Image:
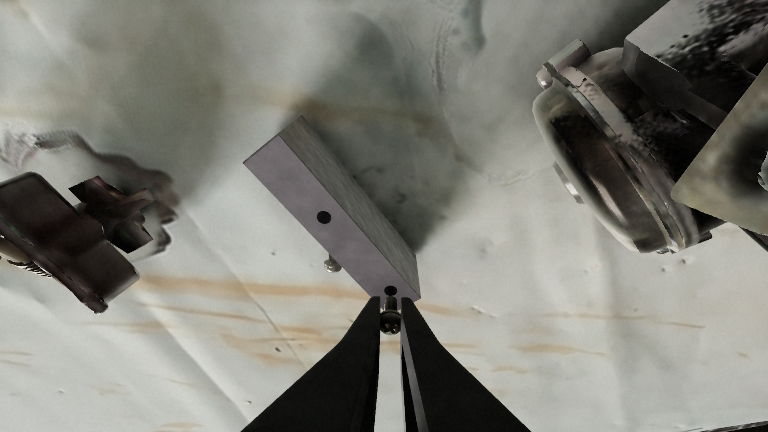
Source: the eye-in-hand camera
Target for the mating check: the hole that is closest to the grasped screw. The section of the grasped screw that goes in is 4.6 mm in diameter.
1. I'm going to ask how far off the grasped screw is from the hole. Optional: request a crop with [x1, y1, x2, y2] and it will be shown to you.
[350, 240, 450, 340]
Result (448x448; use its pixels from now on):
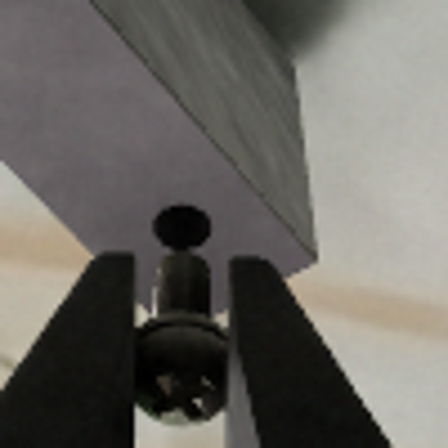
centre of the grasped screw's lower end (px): (183, 269)
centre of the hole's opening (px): (182, 227)
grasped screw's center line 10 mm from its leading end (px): (181, 353)
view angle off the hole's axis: 41 degrees
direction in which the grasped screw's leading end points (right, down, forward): [0.03, -0.43, 0.90]
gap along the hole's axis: 7.5 mm
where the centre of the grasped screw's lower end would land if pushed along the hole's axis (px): (183, 212)
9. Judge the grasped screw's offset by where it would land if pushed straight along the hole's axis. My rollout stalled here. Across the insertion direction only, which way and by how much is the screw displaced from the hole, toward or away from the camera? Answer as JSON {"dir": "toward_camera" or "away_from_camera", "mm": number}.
{"dir": "toward_camera", "mm": 1.8}
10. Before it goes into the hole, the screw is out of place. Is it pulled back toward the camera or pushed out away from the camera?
Pulled back
